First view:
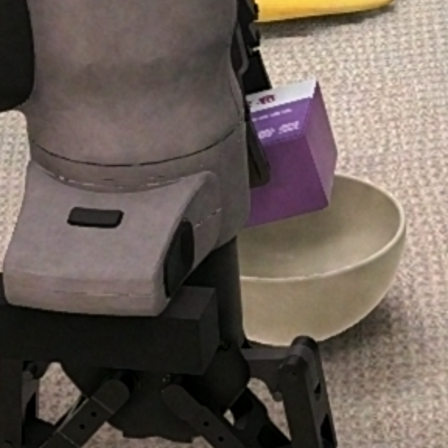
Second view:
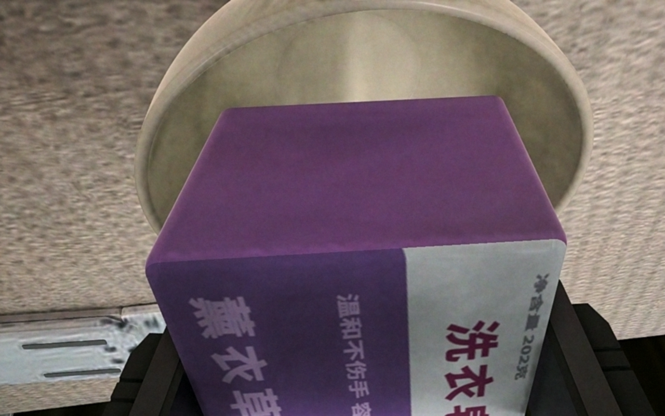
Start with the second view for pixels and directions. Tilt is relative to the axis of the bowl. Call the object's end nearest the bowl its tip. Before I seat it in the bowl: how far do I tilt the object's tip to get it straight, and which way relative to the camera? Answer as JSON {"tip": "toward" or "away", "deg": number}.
{"tip": "toward", "deg": 14}
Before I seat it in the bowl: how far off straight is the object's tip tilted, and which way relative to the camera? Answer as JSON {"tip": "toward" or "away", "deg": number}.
{"tip": "away", "deg": 14}
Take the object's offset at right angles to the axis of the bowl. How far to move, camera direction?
8 mm away from the camera.
